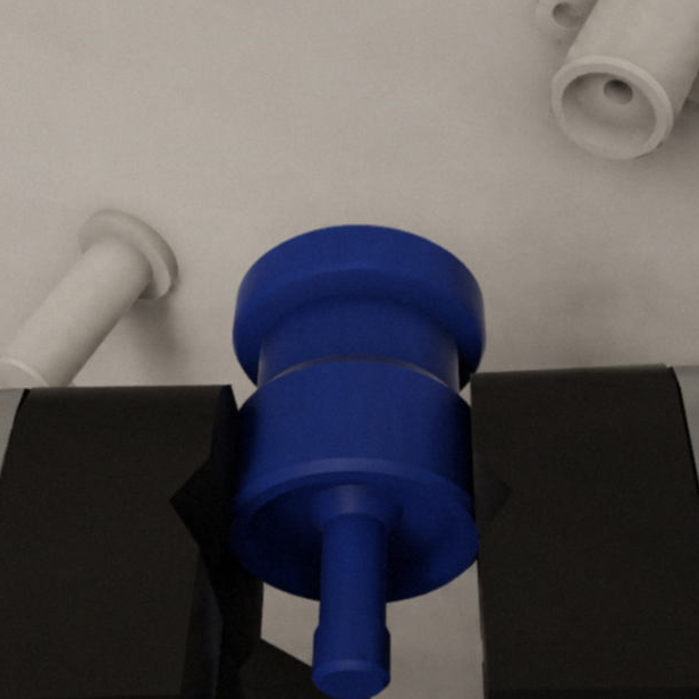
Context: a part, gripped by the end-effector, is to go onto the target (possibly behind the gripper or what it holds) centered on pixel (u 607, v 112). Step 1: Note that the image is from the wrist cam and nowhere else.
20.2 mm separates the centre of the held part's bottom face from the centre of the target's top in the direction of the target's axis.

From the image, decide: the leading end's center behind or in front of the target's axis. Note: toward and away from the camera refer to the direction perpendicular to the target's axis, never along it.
behind

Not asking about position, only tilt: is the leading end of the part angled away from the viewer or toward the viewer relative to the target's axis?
away

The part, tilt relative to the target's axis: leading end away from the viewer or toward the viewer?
away

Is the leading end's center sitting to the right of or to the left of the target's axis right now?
left

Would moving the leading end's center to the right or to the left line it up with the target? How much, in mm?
7.3 mm right

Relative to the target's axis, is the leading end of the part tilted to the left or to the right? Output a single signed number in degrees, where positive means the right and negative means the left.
-23

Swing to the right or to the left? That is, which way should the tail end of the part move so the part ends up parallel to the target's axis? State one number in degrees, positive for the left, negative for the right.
+23

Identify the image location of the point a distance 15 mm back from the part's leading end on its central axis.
[354, 537]

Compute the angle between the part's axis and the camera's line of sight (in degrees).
49

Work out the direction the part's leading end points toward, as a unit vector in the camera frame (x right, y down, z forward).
[0.02, -0.68, 0.73]

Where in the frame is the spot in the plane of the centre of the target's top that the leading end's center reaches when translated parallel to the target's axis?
[487, 98]

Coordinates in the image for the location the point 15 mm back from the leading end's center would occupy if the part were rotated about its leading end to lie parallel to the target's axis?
[232, 512]

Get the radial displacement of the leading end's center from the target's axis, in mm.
8.4
